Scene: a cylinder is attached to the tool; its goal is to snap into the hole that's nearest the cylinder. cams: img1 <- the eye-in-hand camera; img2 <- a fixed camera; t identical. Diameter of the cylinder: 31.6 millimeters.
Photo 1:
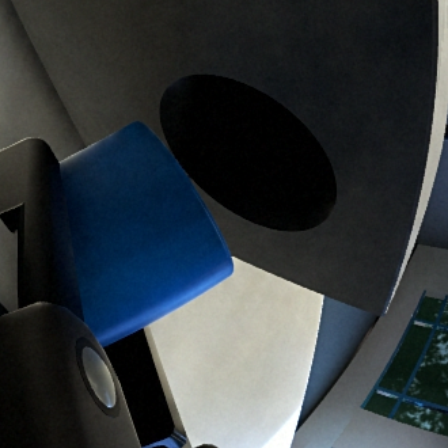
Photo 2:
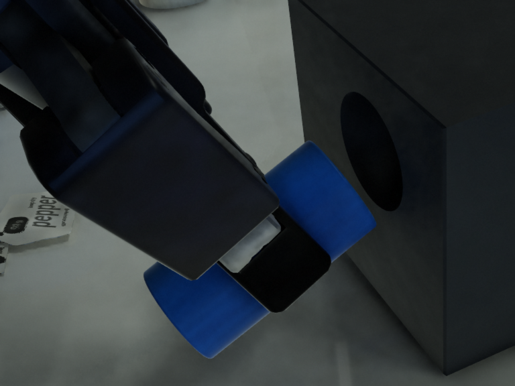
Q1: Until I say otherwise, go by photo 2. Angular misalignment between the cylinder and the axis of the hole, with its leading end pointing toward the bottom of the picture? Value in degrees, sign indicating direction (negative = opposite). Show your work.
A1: Leading end at (343, 181)
50 mm back along its center line: (205, 292)
If it were straight, that would be at (178, 244)
The difference has a component of 56.1 px toward the bottom of the picture
At about 3.63 px/mm, that's 56.1 / 3.63 = 15.5 mm
Its rear end leans asin(15.5 / 50) = 18° that way, so its leading end points toward the top of the picture
Final answer: -18

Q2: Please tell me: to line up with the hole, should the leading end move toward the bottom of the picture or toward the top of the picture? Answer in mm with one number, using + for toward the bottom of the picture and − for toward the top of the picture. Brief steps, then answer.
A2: Leading end at (343, 181), hole at (370, 152)
Gap along the axis ≈ 9.7 mm
Pushed straight in, it lands at (373, 170)
Its miss has a component of 18.3 px toward the bottom of the picture
Scale that way ≈ 3.53 px/mm
Offset = 18.3 / 3.53 = 5.2 mm
Final answer: -5.2

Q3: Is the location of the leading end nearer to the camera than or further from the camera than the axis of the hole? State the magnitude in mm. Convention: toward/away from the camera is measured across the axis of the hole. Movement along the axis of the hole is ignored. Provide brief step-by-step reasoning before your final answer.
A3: Photo 2: leading end at (343, 181), hole at (370, 152)
Photo 1: leading end at (184, 197), hole at (240, 162)
Let g be the gap along the axis, d the offset away from photo 2's camera, and s the offset downward in photo 2
s ≈ 5.2 mm
In photo 2 it looks 9.9 mm out along the axis: 0.93 g + 0.36 d = 9.9
In photo 1 it looks -3.6 mm across the axis (right is positive): -0.97 d - 0.24 s = -3.6
Solving: g = 9.7 mm, d = 2.4 mm
Final answer: 2.4 mm further

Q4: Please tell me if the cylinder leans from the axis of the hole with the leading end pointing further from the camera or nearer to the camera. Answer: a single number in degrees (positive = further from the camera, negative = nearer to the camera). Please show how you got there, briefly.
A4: If it were straight, the cylinder would be seen about 71° from end-on
It's seen about 86° from end-on
Its rear end leans 86 - 71 = 15° further from the camera, so its leading end points nearer to the camera
Final answer: -15
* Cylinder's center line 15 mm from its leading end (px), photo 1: (108, 241)
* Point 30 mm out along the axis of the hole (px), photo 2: (273, 188)
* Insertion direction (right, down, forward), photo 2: [0.91, -0.34, 0.24]
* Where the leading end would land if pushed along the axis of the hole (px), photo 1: (216, 160)
